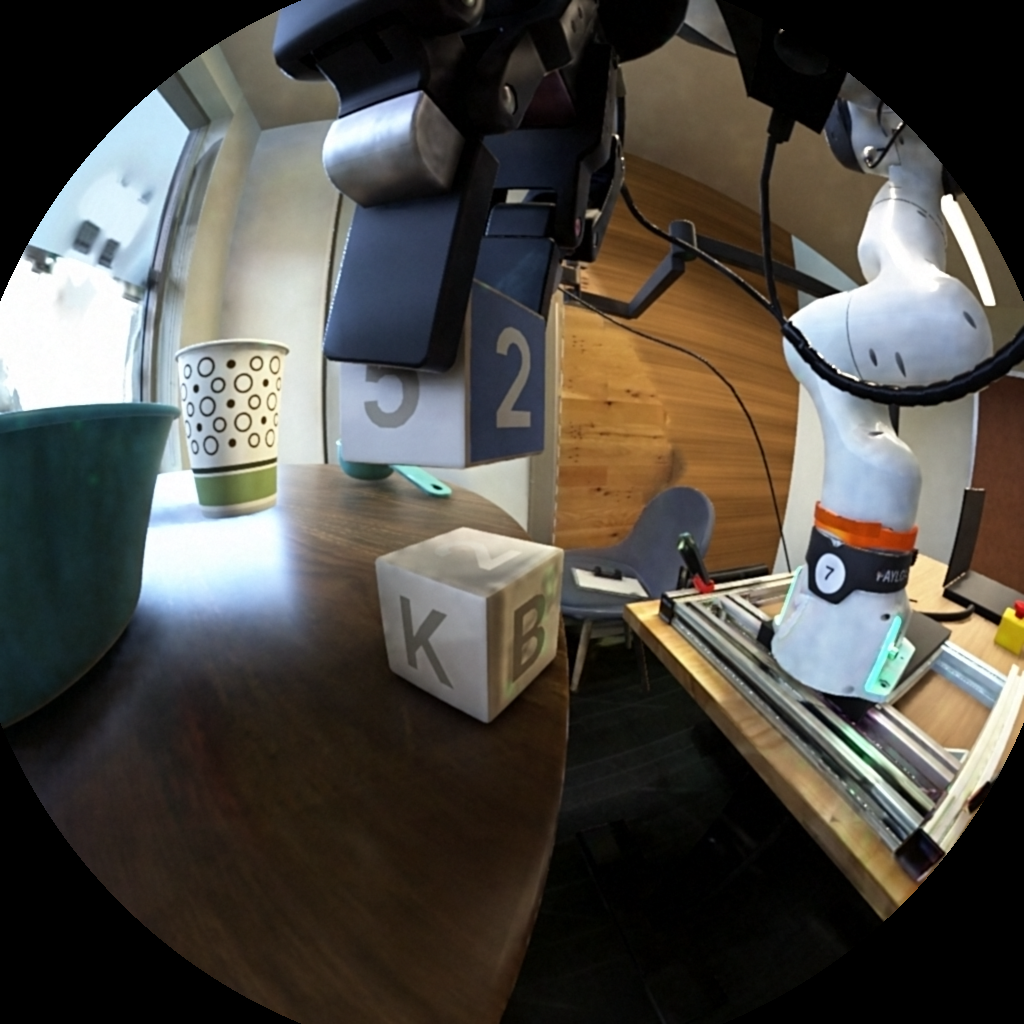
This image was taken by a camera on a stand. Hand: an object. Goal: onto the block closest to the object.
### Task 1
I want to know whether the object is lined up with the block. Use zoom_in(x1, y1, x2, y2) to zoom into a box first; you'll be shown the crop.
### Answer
zoom_in(200, 300, 590, 690)
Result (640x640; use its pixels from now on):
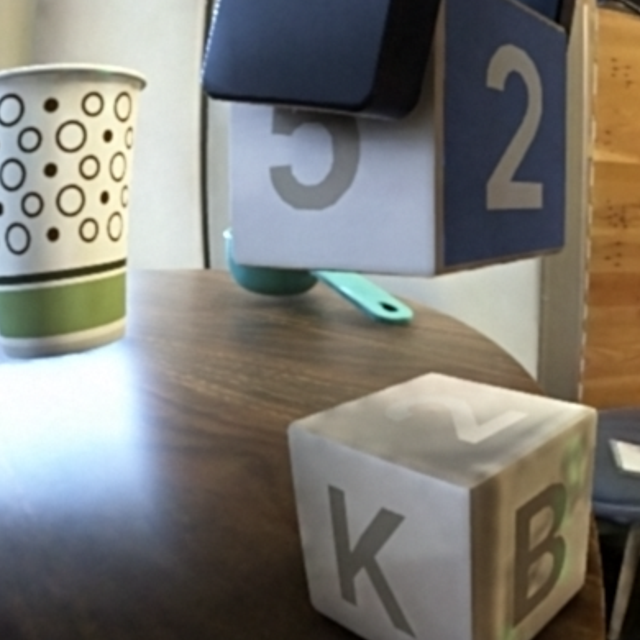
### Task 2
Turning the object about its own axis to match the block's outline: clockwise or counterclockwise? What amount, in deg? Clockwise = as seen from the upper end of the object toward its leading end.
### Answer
clockwise, 5°
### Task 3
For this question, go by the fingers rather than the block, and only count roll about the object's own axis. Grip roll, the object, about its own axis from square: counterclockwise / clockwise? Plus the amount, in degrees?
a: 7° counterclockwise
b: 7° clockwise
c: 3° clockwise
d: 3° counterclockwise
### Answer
b
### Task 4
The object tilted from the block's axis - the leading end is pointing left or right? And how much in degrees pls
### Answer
0°
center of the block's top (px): [446, 415]
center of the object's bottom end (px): [404, 258]
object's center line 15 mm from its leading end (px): [403, 132]
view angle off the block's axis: 70°
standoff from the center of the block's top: 20.1 mm
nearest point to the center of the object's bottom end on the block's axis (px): [445, 257]
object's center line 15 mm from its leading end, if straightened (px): [404, 132]
